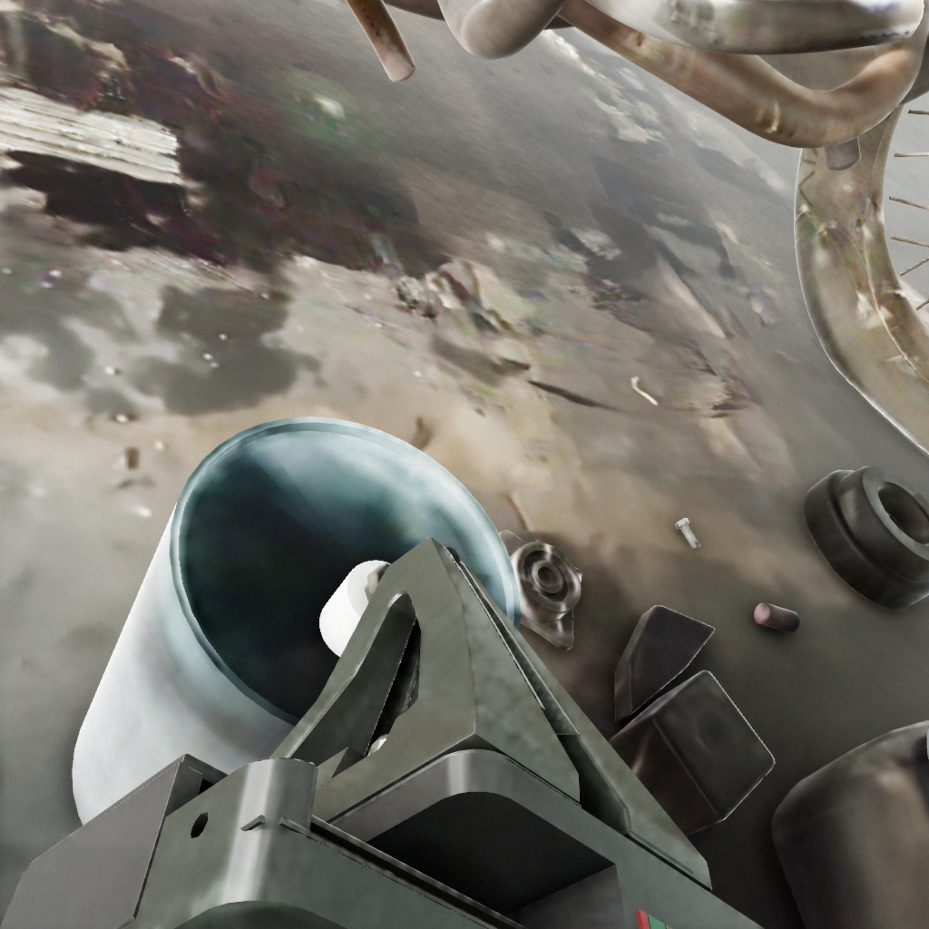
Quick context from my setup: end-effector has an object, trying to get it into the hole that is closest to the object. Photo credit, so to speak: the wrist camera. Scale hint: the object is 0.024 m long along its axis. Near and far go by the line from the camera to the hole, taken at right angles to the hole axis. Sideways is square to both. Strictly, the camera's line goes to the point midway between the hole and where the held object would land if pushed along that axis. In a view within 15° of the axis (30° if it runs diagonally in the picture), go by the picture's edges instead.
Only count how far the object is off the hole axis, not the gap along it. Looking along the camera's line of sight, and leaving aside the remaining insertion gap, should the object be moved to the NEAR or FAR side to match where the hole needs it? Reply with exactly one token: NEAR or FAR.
FAR

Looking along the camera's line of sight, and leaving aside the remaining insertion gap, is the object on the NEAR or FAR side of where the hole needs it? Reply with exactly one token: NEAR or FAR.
NEAR

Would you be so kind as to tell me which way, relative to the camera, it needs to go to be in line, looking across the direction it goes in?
Away from the camera

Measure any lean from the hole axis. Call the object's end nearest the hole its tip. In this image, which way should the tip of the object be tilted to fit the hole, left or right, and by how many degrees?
Right, 19 degrees

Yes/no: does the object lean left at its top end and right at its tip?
no

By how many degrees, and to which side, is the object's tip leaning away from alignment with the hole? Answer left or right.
19 degrees, left

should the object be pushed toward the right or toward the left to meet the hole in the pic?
toward the right

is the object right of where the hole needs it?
no
